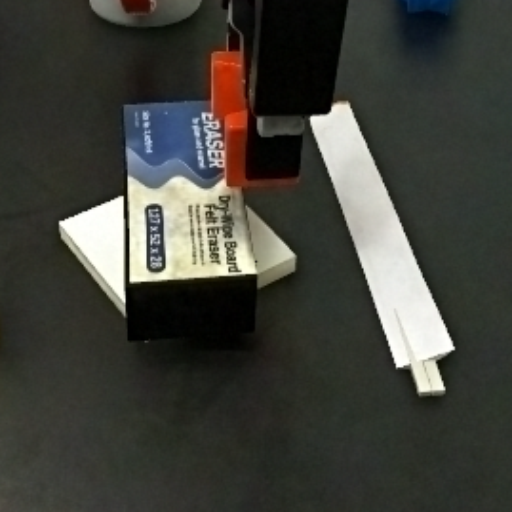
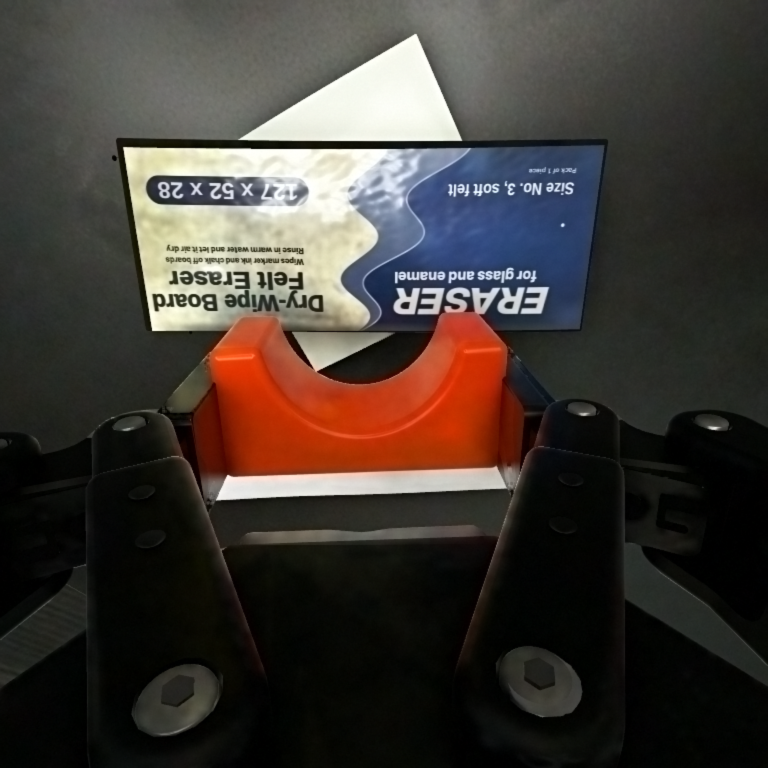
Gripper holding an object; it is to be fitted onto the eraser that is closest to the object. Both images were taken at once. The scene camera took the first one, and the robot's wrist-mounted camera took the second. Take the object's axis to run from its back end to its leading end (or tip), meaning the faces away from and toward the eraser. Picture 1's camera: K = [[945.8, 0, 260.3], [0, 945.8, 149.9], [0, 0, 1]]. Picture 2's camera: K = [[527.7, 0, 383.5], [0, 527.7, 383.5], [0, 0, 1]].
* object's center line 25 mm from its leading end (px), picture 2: (361, 406)
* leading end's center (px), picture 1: (252, 144)
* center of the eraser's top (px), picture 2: (362, 242)
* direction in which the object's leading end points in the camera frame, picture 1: [-0.03, 0.82, 0.57]
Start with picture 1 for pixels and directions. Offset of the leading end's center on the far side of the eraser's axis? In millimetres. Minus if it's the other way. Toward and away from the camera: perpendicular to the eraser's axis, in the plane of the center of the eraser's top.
2.1
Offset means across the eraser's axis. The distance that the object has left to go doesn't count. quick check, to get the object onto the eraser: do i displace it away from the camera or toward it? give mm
toward the camera, 2.1 mm
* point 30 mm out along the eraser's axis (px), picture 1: (180, 124)
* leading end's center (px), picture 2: (361, 367)
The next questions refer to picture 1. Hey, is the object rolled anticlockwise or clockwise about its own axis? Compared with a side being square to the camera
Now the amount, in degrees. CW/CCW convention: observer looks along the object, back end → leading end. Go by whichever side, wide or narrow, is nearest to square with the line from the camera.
anticlockwise, 9°
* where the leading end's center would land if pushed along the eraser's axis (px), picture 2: (361, 348)
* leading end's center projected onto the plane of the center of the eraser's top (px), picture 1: (251, 178)
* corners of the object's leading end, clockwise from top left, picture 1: (210, 108), (275, 105), (299, 185), (226, 189)
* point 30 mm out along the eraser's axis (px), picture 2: (361, 256)
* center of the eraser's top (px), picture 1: (182, 181)
